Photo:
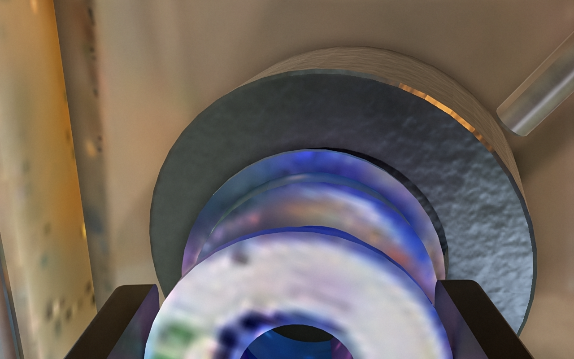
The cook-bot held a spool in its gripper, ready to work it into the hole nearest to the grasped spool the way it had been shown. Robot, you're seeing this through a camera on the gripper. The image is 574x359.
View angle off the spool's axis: 18°
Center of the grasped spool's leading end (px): (307, 286)
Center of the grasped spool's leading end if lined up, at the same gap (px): (309, 307)
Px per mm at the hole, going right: 4.1

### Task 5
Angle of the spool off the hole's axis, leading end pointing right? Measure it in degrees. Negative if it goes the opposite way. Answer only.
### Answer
-7

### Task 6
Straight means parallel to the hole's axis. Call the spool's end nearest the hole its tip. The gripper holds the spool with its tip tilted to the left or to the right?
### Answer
The tip is tilted to the left.
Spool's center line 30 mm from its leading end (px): (305, 344)

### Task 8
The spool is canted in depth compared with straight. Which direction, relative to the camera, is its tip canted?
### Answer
Away from the camera
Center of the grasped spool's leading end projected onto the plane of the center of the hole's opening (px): (325, 246)
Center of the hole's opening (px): (327, 264)

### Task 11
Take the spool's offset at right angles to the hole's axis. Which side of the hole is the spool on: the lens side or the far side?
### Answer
the lens side

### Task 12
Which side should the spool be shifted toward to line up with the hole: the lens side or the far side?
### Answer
the far side
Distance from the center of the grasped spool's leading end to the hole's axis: 5.1 mm
